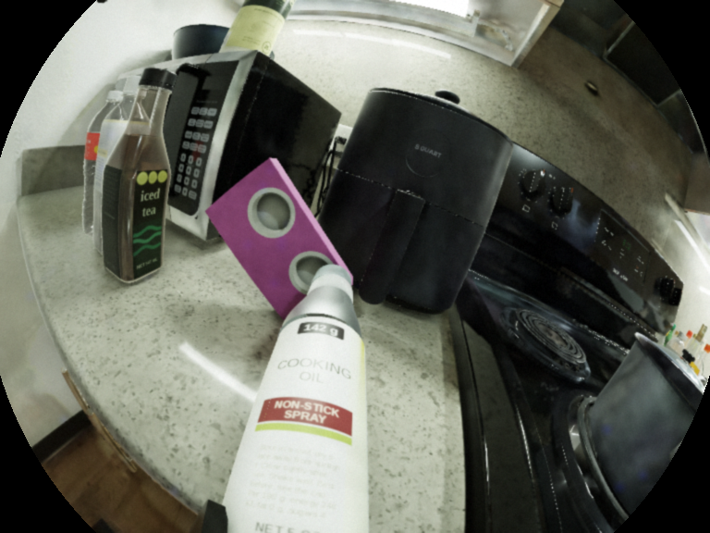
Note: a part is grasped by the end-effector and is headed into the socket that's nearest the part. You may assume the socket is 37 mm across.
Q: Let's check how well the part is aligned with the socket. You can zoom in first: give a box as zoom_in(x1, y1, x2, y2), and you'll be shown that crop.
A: zoom_in(240, 210, 420, 390)
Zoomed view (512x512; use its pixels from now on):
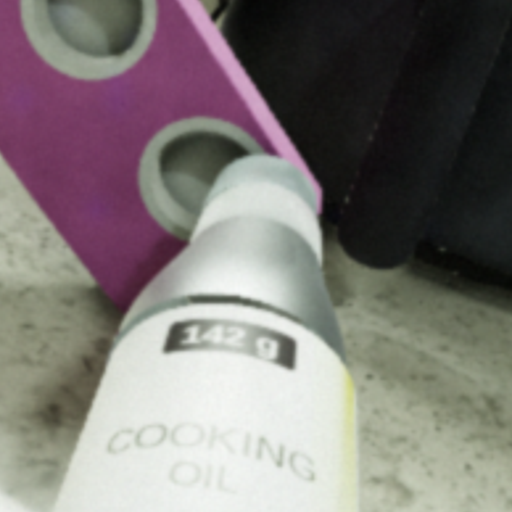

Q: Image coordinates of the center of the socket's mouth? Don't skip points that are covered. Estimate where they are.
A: (206, 184)

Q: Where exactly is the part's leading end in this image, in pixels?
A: (264, 201)

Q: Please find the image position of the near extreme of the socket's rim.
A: (220, 132)

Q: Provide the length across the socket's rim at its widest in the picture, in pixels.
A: 113

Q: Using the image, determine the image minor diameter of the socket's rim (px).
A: 101

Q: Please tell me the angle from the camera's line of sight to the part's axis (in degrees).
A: 28.4

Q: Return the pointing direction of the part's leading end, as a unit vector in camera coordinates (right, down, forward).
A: [0.01, -0.42, 0.91]

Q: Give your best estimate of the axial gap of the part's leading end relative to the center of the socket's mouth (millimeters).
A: 8.0

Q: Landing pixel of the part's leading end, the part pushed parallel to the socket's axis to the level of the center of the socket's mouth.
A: (266, 191)

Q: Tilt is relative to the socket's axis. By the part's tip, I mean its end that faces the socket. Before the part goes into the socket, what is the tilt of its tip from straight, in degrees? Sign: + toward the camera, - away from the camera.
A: +3.3°

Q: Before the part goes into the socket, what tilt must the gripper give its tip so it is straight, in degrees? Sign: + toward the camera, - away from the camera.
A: -3.3°

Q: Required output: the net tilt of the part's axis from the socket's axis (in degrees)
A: 3.3
